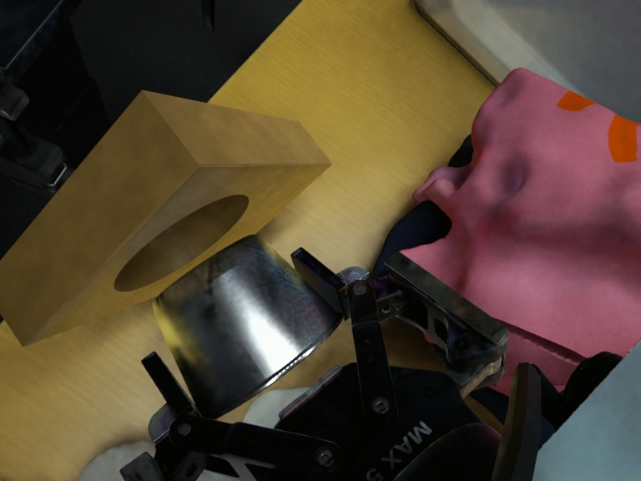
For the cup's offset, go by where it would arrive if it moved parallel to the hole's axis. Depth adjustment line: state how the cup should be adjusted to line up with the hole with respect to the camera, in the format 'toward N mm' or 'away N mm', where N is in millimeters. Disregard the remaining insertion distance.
toward 16.1 mm
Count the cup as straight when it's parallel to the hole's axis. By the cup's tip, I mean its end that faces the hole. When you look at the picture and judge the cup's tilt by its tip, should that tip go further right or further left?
The tip should go further left.
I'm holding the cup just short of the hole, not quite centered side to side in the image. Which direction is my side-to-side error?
Rightward.
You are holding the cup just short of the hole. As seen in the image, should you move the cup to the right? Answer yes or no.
No
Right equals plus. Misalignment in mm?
0.8 mm
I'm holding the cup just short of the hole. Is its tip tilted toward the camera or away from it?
Toward the camera.
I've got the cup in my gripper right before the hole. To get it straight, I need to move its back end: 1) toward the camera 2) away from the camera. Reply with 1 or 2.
1
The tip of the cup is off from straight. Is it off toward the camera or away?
toward
